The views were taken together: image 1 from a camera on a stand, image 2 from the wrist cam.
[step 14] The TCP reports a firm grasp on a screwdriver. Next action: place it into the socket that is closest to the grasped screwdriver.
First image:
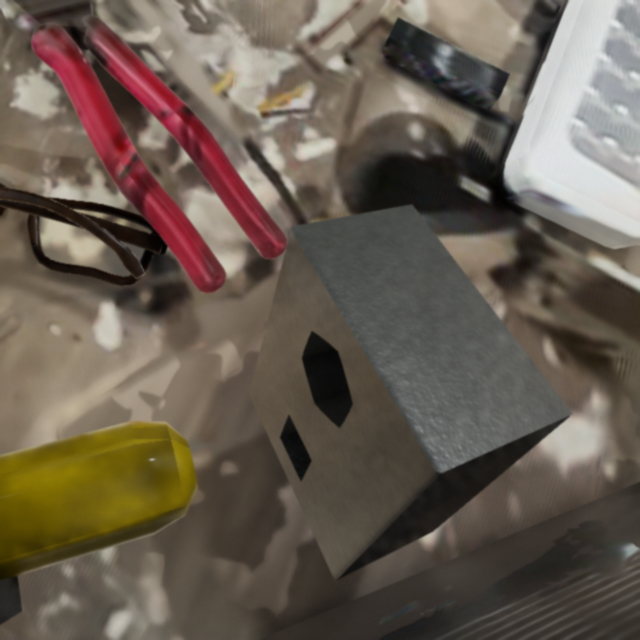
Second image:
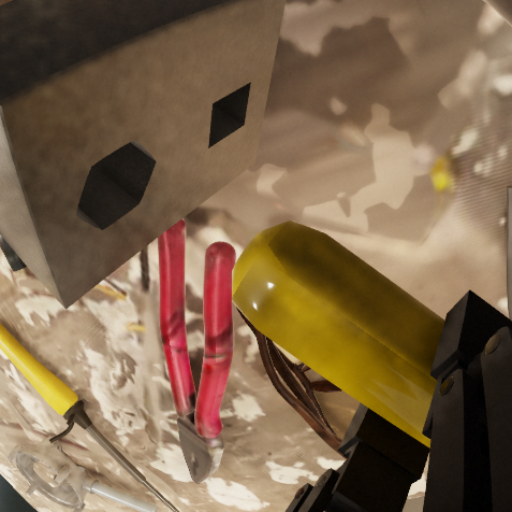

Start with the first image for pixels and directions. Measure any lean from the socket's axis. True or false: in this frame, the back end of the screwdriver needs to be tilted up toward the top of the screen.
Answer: False

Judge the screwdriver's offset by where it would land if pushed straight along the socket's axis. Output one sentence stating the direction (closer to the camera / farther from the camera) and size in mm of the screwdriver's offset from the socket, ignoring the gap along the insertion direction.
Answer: The screwdriver is 1.1 mm closer to the camera.

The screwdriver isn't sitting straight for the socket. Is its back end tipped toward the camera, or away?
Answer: Away

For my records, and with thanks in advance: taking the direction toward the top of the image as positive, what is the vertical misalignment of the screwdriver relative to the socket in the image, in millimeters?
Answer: -9.7 mm

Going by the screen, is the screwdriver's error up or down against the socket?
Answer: The error is down on the screen.

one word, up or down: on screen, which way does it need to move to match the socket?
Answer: up
